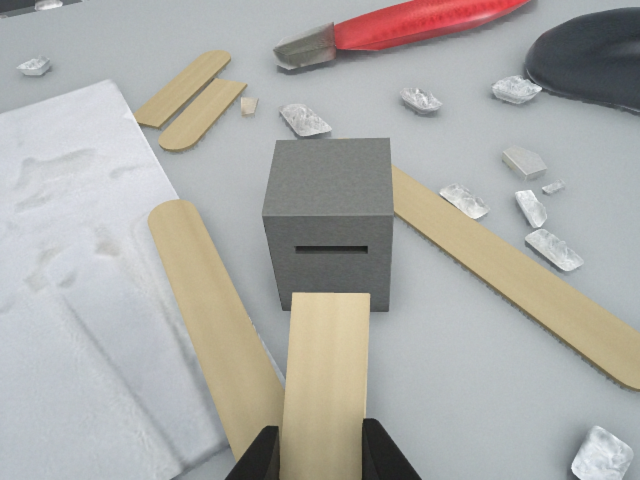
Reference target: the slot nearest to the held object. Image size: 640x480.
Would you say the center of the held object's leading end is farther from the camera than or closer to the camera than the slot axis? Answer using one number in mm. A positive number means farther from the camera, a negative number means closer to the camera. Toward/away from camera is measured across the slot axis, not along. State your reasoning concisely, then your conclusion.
Leading end at [330, 293], slot at [331, 249]
Gap along the axis ≈ 23.3 mm
Pushed straight in, it lands at [334, 223]
Its miss has a component of 26.6 px closer to the camera
Scale that way ≈ 2.46 px/mm
Offset = 26.6 / 2.46 = 10.8 mm
So: -10.8
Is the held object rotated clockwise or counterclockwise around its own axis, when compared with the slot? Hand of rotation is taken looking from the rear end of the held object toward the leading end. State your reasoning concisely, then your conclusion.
Across its leading end, its midline runs from [293, 293] to [369, 293]
Matched to the slot, that would run from [291, 291] to [370, 295]
So it's rolled about 14° counterclockwise
So: counterclockwise
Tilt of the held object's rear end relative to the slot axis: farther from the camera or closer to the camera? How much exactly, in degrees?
29° farther
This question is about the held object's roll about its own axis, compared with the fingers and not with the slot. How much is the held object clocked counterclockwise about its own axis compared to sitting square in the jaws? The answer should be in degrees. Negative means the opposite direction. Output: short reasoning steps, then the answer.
Across its leading end, its midline runs from [293, 293] to [369, 293]
Square in the fingers, that would run from [290, 290] to [370, 295]
So it's rolled about 20° counterclockwise
So: 20
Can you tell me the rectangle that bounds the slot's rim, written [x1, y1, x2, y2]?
[294, 245, 367, 253]
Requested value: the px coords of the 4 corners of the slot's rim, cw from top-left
[294, 246], [367, 245], [367, 253], [295, 253]
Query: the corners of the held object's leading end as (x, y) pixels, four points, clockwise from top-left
[292, 292], [368, 293], [370, 294], [295, 293]
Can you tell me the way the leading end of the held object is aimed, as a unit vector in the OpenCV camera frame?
[0.06, -0.97, 0.24]
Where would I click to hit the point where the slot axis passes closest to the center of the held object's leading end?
[326, 318]
